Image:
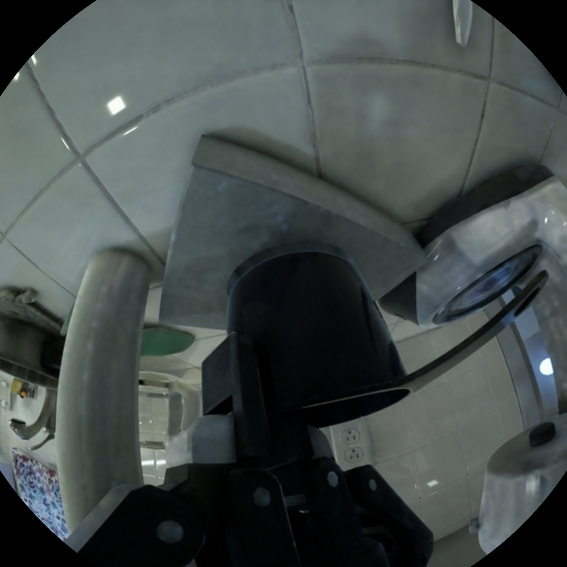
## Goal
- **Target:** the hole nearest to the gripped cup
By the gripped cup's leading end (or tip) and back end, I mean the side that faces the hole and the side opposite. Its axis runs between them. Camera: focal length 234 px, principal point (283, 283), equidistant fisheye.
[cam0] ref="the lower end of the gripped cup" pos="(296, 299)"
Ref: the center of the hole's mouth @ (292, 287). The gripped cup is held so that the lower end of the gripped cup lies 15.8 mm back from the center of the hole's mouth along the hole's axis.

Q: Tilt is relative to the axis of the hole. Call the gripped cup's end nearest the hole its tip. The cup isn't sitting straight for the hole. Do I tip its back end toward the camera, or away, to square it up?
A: Away
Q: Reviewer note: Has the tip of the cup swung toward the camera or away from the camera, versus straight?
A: The tip has swung 8° away from the camera.
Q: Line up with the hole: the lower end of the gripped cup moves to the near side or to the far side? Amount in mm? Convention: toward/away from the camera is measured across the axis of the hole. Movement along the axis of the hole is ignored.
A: far side, 13 mm
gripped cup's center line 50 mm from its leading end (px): (316, 395)
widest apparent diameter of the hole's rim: 130 px
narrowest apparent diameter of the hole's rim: 73 px
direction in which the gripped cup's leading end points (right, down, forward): [-0.13, -0.74, 0.66]
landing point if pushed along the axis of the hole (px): (291, 275)
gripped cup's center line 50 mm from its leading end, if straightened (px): (317, 397)
